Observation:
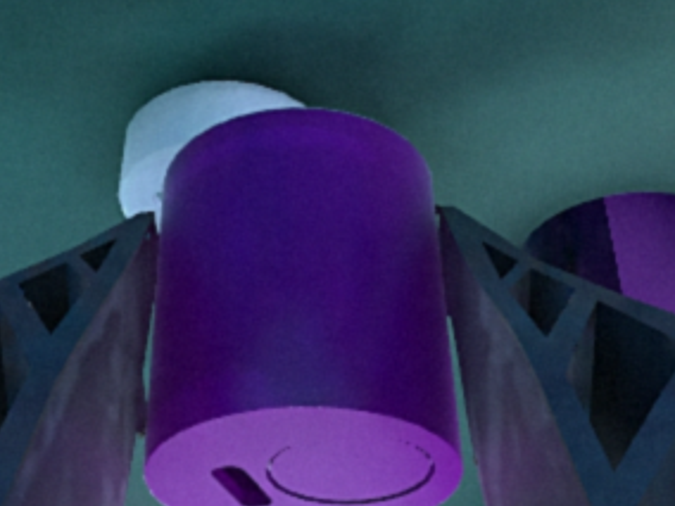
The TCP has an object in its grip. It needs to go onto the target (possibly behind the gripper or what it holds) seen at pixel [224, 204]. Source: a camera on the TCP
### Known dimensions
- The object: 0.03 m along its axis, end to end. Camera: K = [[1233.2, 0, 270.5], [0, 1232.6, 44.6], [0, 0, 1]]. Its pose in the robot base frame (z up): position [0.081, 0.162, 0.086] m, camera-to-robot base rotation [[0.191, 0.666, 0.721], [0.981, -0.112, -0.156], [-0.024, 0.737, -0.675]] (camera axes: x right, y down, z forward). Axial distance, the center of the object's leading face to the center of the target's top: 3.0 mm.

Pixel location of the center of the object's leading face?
(297, 190)
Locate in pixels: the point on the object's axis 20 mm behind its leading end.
(301, 371)
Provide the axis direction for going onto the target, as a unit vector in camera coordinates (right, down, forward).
[0.02, -0.74, 0.68]
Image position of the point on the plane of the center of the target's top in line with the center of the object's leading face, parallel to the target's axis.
(297, 167)
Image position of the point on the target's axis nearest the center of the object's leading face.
(223, 227)
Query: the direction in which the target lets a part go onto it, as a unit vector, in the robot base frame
[0.00, 0.00, -1.00]
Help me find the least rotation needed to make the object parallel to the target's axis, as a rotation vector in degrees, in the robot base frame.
[1, -1, 0]
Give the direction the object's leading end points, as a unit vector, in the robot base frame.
[-0.01, -0.02, -1.00]
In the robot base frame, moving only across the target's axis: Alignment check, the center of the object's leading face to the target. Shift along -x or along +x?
+x
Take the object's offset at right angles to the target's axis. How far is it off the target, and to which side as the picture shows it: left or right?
8 mm to the right
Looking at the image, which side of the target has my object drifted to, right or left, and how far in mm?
Right, 8 mm
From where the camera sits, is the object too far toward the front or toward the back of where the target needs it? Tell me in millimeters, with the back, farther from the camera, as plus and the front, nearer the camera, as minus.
-7 mm
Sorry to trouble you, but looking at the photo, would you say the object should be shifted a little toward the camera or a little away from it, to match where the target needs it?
away
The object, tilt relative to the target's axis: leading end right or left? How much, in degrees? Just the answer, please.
1 deg left
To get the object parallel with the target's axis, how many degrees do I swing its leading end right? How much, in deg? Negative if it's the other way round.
1
